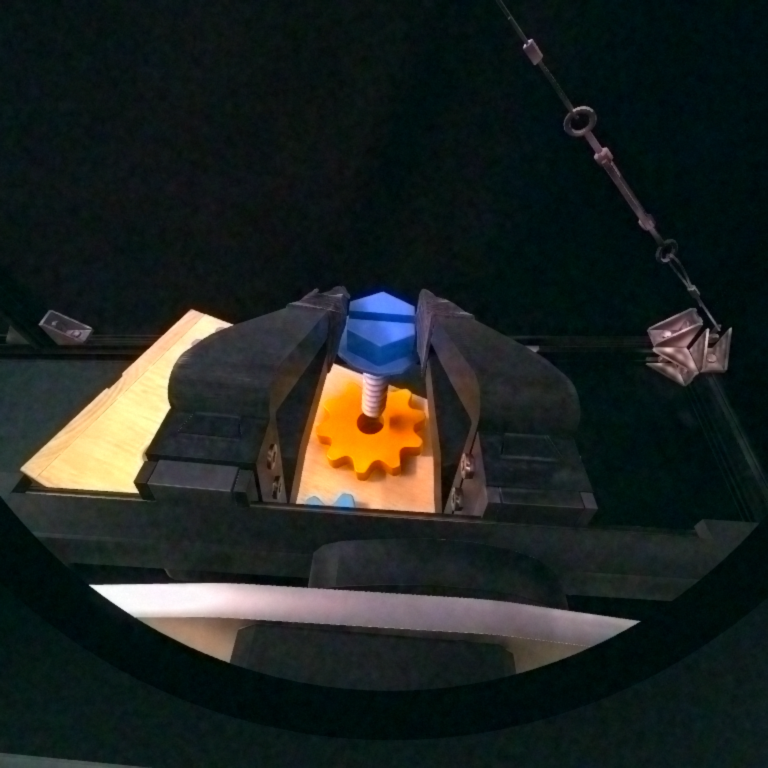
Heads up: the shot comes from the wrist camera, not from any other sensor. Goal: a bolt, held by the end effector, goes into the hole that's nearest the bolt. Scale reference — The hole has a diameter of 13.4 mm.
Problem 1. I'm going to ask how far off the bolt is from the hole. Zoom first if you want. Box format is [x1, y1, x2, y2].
[310, 340, 450, 480]
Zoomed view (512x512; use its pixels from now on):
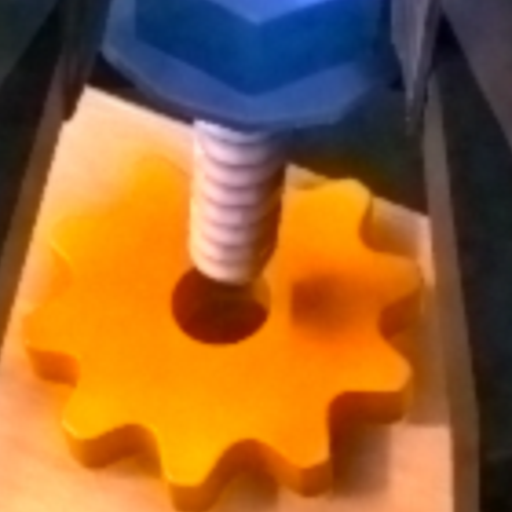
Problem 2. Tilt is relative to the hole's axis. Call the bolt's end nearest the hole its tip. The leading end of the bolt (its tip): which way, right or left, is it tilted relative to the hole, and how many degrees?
Left, 7°
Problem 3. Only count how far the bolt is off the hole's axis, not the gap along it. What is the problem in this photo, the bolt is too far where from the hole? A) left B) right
B
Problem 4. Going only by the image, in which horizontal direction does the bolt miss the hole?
Rightward
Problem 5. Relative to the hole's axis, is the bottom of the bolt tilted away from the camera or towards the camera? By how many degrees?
1° away
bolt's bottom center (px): (232, 247)
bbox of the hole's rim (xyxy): [171, 258, 272, 344]
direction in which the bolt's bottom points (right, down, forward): [-0.07, 0.59, 0.80]
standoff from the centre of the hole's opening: 12.4 mm
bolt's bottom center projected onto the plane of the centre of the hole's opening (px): (239, 298)
